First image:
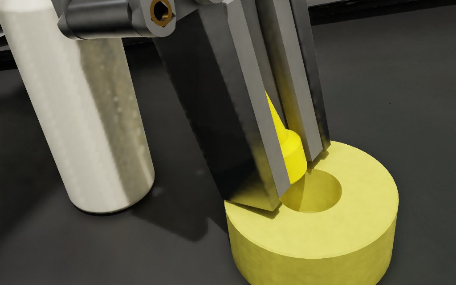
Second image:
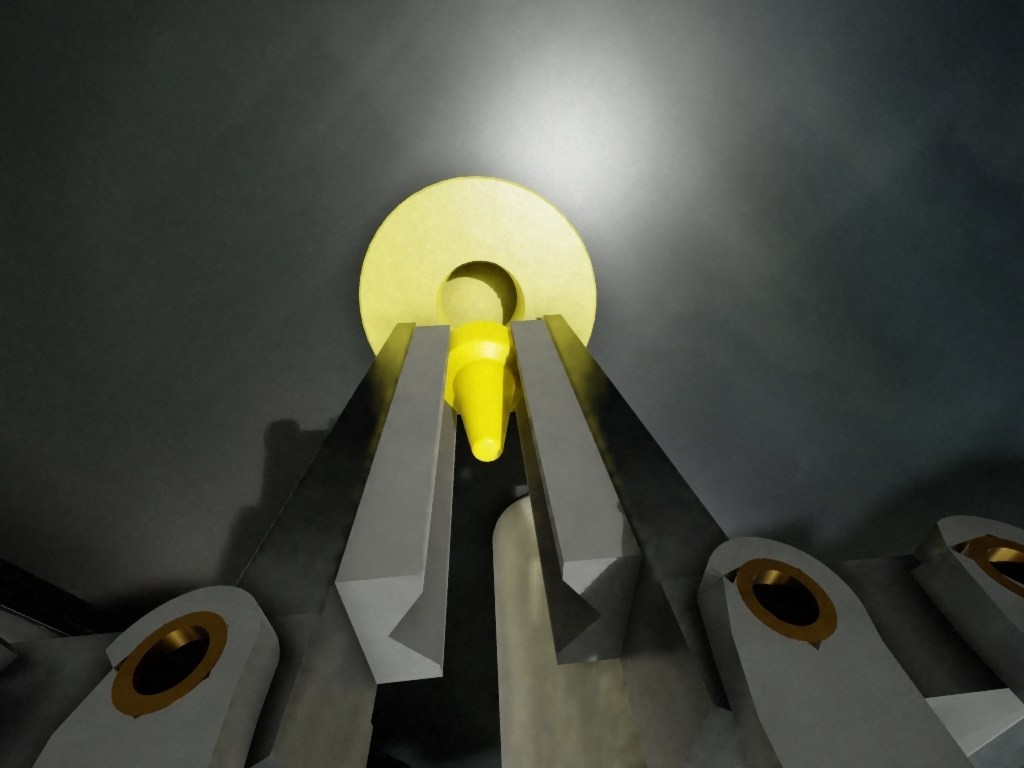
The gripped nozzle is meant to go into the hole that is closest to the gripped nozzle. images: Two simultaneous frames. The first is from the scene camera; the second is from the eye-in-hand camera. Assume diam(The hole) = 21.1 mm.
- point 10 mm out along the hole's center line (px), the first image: (308, 166)
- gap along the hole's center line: 2.1 mm
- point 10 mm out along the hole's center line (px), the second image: (481, 313)
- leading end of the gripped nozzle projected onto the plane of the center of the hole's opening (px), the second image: (482, 356)
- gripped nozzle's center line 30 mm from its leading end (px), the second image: (486, 436)
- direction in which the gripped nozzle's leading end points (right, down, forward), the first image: [0.28, 0.84, 0.47]
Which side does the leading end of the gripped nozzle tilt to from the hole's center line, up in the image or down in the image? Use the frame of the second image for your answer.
up
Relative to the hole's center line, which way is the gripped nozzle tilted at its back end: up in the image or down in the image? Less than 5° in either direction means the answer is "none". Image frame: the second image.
down
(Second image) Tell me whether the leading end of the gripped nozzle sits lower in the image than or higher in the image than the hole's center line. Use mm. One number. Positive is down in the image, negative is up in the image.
11.8
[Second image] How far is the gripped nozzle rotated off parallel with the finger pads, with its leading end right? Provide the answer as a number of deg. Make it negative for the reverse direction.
0
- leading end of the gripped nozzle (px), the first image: (278, 172)
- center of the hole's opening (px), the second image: (480, 307)
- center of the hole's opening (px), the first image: (308, 189)
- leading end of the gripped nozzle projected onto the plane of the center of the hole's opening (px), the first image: (278, 177)
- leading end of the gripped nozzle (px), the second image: (482, 358)
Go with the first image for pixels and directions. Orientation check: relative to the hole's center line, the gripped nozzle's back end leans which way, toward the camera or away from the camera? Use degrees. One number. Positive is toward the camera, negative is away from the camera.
-7
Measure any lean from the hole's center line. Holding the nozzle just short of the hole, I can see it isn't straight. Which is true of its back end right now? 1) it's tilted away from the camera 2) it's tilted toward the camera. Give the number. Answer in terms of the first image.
1
